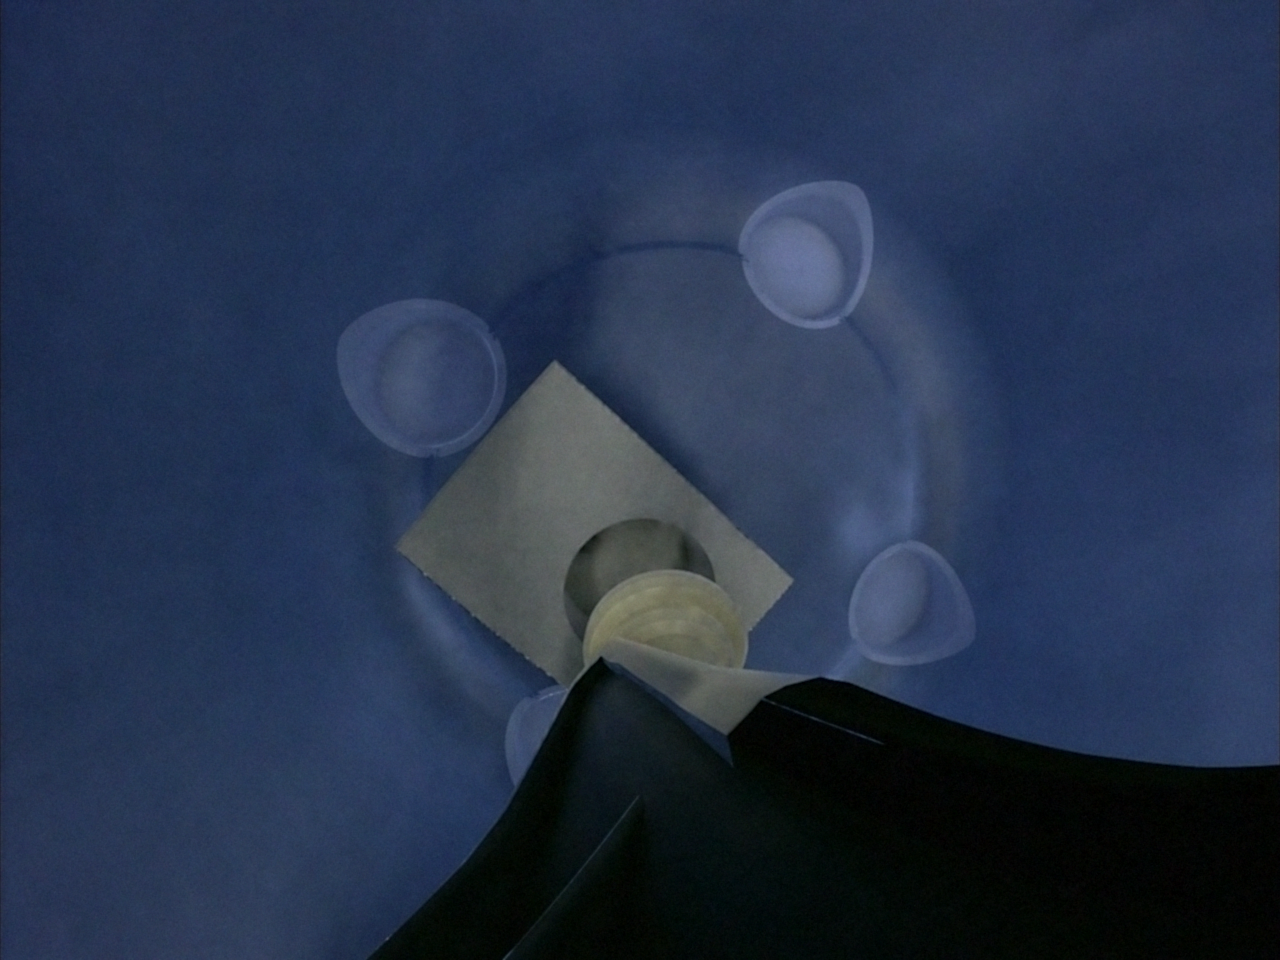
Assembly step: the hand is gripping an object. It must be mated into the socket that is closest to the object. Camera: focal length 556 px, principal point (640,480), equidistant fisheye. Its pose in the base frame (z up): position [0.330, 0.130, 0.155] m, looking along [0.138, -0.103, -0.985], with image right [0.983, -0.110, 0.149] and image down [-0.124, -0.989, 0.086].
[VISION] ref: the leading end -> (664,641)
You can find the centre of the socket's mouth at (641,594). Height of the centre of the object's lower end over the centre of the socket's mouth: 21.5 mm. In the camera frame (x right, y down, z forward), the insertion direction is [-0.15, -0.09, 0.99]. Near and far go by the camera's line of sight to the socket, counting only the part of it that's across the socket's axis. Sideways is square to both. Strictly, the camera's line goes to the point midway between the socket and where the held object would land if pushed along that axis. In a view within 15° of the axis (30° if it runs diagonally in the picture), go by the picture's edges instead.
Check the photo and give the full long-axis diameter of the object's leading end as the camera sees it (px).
159 px
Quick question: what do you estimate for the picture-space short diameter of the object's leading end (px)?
135 px
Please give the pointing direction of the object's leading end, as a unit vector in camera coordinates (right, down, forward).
[-0.05, -0.22, 0.97]
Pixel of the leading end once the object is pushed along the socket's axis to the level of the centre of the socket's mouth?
(643,602)
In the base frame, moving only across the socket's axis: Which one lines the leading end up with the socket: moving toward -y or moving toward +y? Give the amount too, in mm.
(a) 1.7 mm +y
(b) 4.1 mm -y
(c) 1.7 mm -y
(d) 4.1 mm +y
a
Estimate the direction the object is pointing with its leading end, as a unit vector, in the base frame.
[0.11, 0.13, -0.99]
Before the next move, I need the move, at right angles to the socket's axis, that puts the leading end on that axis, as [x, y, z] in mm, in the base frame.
[-0.4, 1.7, 0.0]
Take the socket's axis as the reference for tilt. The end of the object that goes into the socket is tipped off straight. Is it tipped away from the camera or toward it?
toward
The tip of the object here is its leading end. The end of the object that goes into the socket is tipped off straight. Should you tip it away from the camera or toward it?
away
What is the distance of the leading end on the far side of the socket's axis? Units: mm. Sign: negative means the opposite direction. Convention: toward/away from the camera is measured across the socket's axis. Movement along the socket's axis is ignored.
1.7
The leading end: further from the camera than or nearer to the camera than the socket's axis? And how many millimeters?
Further, 1.7 mm
